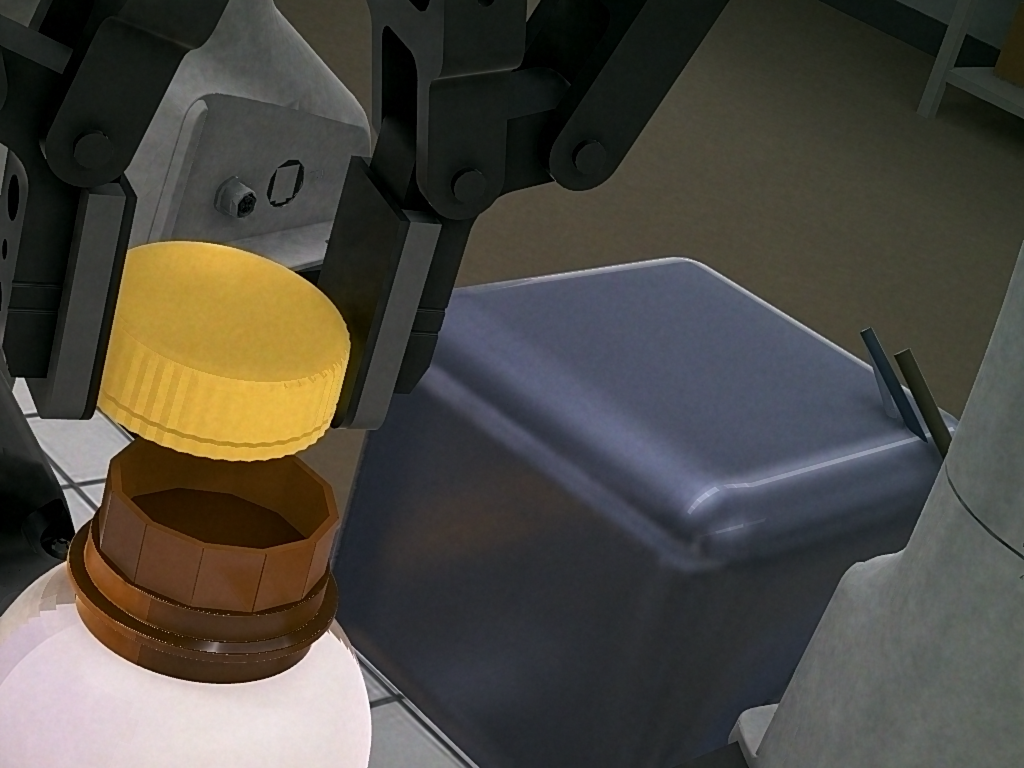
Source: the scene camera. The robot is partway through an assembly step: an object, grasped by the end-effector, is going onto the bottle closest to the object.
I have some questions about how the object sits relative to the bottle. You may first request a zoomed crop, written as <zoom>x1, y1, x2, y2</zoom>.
<zoom>0, 200, 540, 740</zoom>
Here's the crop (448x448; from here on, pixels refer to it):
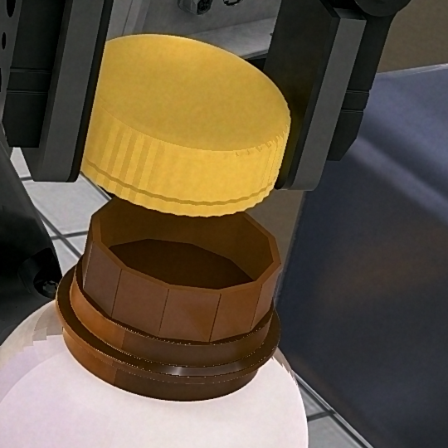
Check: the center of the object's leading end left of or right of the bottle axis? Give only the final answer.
left
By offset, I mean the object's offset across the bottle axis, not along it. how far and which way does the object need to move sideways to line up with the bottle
6.4 mm right
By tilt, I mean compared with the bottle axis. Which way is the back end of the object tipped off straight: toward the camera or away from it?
The back end is tipped toward the camera.
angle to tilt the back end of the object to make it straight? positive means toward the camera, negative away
-5°
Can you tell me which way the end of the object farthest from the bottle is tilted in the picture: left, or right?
Right
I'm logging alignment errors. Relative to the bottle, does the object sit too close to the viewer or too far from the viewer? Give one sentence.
It sits too far from the viewer.
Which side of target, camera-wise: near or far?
Far.
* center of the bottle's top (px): (186, 239)
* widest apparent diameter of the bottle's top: 193 px
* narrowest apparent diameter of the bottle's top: 96 px
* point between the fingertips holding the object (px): (171, 136)
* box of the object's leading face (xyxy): [60, 90, 276, 217]
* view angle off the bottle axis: 60 deg
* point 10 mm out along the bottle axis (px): (198, 190)
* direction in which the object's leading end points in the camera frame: [-0.31, 0.81, 0.50]
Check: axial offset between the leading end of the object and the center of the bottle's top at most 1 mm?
no
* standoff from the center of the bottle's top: 8.8 mm
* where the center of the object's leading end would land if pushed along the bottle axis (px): (160, 192)
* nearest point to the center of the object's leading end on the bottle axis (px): (196, 196)
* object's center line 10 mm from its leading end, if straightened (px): (180, 102)
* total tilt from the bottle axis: 6 deg
